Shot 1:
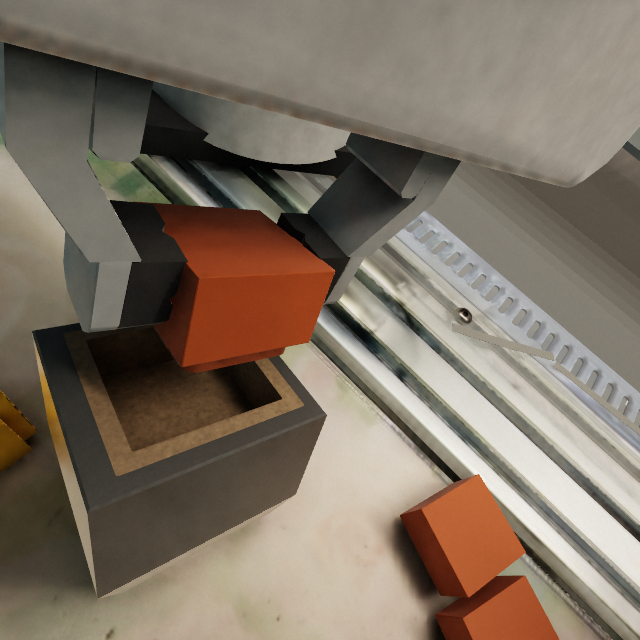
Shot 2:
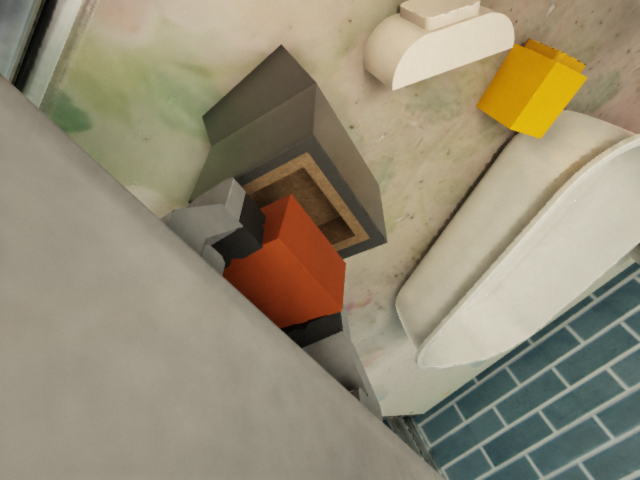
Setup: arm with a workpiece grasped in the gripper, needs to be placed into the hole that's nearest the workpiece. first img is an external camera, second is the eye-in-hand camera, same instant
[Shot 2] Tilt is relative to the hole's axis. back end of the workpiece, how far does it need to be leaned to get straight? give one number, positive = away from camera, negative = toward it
+3°

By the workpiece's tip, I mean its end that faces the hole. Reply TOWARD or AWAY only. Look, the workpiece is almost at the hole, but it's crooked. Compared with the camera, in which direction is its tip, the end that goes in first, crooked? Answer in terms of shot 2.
AWAY

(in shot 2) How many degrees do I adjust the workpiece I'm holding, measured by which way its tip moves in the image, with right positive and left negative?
-6°

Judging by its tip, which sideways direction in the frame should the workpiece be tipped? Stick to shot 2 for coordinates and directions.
Left

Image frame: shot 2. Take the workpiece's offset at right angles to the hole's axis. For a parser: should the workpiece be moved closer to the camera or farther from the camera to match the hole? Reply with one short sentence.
It should be moved farther from the camera.

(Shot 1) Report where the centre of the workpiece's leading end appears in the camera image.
(214, 330)

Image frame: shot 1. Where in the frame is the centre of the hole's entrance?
(184, 369)

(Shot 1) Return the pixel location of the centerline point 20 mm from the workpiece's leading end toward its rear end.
(231, 254)

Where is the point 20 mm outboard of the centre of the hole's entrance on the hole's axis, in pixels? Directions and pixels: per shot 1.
(190, 305)

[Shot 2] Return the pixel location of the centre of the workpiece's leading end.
(282, 237)

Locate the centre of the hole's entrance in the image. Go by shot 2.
(289, 223)

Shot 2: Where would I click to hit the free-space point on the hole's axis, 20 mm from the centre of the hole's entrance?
(284, 264)

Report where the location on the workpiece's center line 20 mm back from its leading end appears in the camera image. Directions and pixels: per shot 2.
(270, 282)

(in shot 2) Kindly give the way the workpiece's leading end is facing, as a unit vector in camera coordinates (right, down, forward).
[0.11, -0.67, 0.74]

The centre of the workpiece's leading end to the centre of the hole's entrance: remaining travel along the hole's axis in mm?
13 mm

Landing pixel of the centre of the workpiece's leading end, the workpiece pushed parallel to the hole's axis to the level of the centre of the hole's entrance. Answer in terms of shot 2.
(286, 211)

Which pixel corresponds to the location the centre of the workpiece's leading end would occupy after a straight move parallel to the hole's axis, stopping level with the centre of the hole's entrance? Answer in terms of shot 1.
(208, 370)
